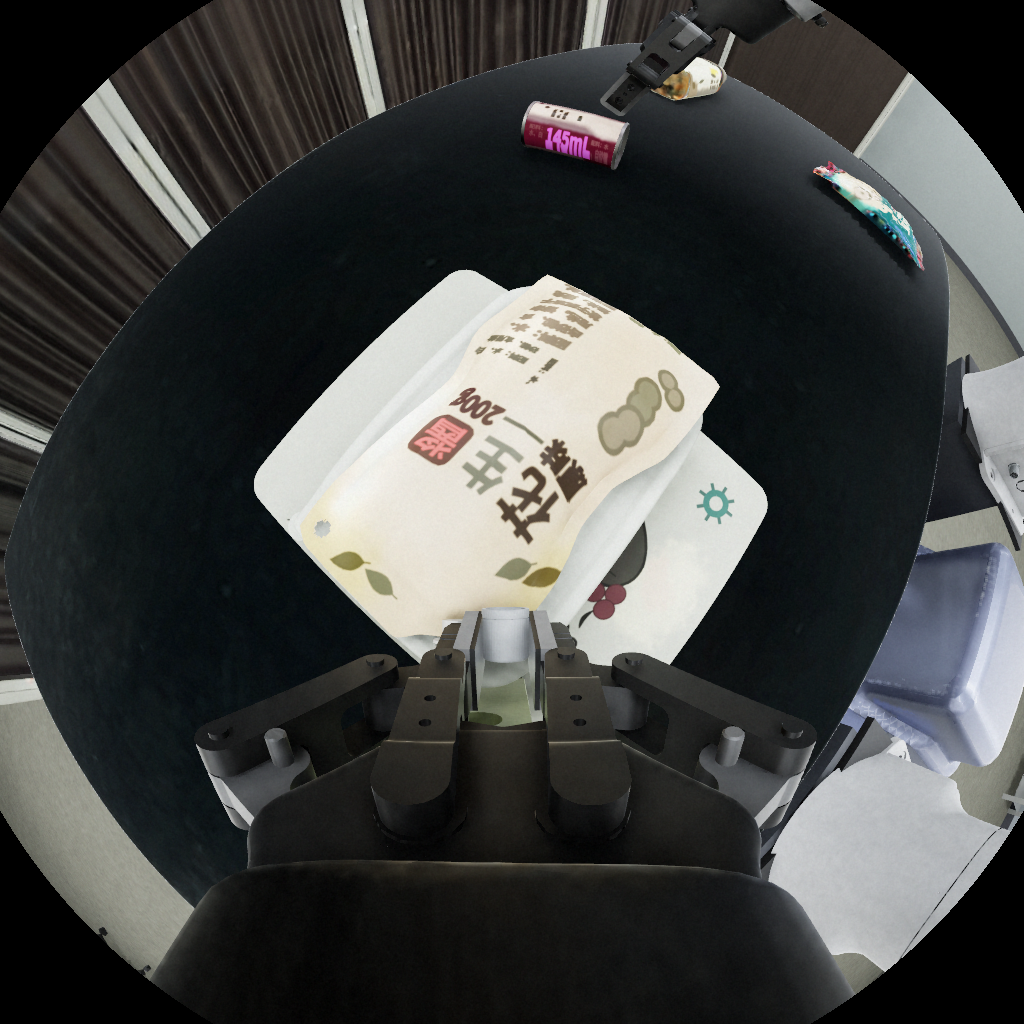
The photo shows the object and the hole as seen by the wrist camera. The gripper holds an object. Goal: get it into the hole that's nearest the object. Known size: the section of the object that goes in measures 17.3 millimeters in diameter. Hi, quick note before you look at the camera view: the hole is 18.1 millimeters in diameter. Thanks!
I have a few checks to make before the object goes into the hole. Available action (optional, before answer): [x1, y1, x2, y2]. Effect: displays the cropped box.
[400, 580, 580, 760]
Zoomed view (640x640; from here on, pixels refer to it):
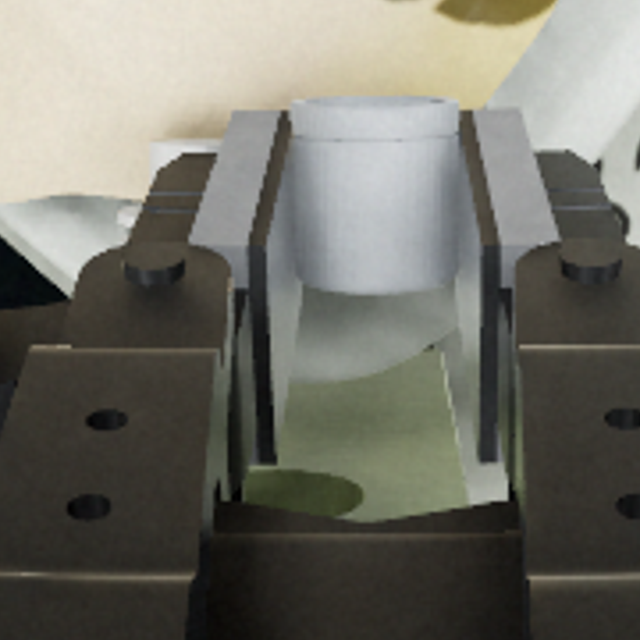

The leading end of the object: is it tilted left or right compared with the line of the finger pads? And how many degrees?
0°

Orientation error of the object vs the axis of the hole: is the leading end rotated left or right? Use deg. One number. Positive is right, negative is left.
0

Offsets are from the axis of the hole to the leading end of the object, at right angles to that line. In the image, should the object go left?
Yes

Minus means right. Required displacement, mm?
10.7 mm

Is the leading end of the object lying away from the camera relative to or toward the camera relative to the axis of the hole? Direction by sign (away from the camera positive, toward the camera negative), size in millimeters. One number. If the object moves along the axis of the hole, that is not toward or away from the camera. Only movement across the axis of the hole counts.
3.3

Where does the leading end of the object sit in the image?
[377, 280]

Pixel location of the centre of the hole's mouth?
[276, 495]

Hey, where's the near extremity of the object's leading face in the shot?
[380, 296]

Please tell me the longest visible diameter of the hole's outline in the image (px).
177 px

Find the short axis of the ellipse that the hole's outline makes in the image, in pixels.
55 px

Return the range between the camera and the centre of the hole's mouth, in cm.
15.6 cm

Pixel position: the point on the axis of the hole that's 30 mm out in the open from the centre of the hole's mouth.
[271, 216]

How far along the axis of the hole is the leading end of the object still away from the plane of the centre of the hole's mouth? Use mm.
22.7 mm

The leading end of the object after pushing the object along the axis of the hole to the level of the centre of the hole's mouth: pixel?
[379, 485]

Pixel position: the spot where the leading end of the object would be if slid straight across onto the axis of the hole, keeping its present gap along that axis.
[272, 287]

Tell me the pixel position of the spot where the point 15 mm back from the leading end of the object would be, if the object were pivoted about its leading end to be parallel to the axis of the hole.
[375, 138]
